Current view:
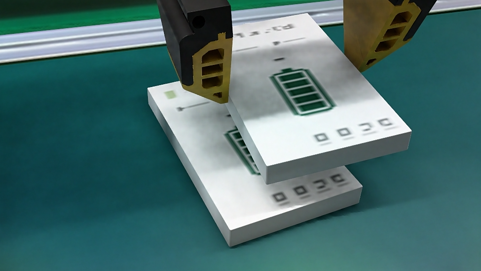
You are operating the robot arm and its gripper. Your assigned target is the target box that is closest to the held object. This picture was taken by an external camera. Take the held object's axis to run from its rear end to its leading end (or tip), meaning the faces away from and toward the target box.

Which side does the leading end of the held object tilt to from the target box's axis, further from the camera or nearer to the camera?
further
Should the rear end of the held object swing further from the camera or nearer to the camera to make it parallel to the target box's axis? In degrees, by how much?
further, 1.6°
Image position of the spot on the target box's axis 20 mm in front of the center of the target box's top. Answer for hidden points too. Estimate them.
(245, 104)
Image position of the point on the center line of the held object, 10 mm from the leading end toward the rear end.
(290, 79)
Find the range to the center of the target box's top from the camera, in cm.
32.5 cm
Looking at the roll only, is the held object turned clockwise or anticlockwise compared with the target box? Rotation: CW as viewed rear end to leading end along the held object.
clockwise
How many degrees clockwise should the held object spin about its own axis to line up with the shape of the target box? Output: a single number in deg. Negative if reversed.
-6.9
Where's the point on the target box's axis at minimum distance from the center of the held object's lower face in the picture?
(245, 105)
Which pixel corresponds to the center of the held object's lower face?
(289, 93)
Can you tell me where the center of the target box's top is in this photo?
(244, 132)
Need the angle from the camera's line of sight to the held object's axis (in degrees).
54.1°
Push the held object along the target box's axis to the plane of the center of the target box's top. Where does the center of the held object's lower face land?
(286, 120)
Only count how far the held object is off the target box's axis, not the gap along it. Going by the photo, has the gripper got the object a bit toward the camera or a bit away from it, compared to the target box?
A bit away from the camera, 14.7 mm.
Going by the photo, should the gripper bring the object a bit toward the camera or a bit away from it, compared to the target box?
A bit toward the camera, 14.7 mm.
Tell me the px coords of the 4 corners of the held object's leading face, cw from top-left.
(197, 49), (306, 29), (408, 150), (266, 185)
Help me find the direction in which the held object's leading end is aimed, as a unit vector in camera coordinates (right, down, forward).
[0.02, 0.76, 0.65]
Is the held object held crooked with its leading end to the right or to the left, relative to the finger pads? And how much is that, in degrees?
left, 0.1°
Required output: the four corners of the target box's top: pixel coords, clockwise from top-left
(146, 87), (254, 63), (364, 186), (229, 231)
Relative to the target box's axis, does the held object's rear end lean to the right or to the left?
left
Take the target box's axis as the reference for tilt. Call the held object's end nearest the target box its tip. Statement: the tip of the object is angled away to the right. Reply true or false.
true
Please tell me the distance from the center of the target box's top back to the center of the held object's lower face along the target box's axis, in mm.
19.6 mm
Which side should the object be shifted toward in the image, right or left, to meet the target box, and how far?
Left, 24.8 mm
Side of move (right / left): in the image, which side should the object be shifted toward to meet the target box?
Left
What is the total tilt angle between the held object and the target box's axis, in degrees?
3.4°
